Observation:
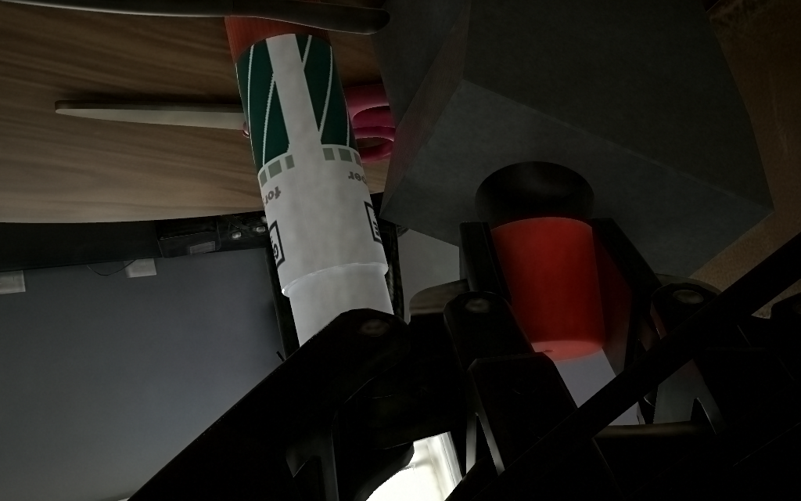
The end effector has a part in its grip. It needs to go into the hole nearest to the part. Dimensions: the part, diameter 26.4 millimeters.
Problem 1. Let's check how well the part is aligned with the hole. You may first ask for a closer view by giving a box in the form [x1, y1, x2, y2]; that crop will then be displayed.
[360, 130, 680, 450]
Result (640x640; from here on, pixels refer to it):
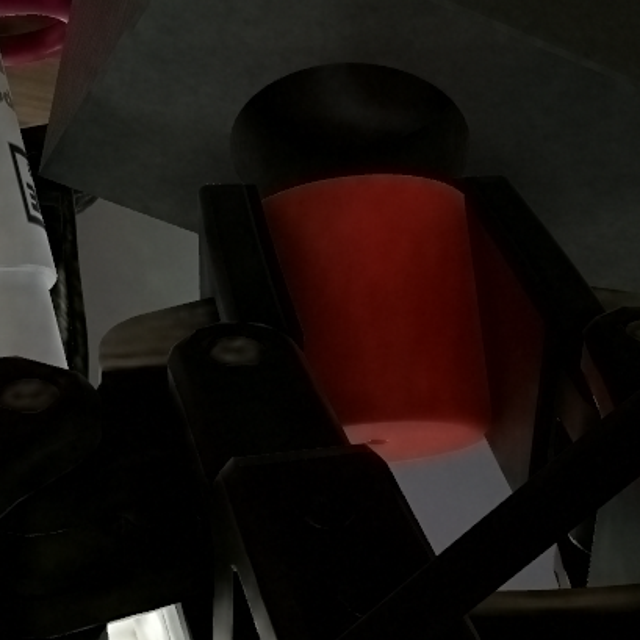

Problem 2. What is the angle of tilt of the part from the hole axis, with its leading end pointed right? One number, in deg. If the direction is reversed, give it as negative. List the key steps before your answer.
Leading end at (352, 218)
20 mm back along its center line: (370, 386)
If it were straight, that would be at (350, 360)
The difference has a component of 20.9 px right
At about 9.35 px/mm, that's 20.9 / 9.35 = 2.2 mm
Its rear end leans asin(2.2 / 20) = 6° that way, so its leading end points left
Final answer: -6

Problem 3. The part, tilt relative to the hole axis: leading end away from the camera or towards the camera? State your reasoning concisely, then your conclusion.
If it were straight, the part would be seen about 49° from end-on
It's seen about 70° from end-on
Its rear end leans 70 - 49 = 21° away from the camera, so its leading end points towards the camera
Final answer: towards
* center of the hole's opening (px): (348, 149)
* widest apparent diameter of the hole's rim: 241 px
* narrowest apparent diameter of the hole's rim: 163 px
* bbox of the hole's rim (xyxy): [230, 62, 470, 226]
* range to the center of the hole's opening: 17.8 cm
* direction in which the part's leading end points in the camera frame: [-0.04, -0.94, 0.35]
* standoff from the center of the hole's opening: 11.0 mm
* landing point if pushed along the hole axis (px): (352, 149)
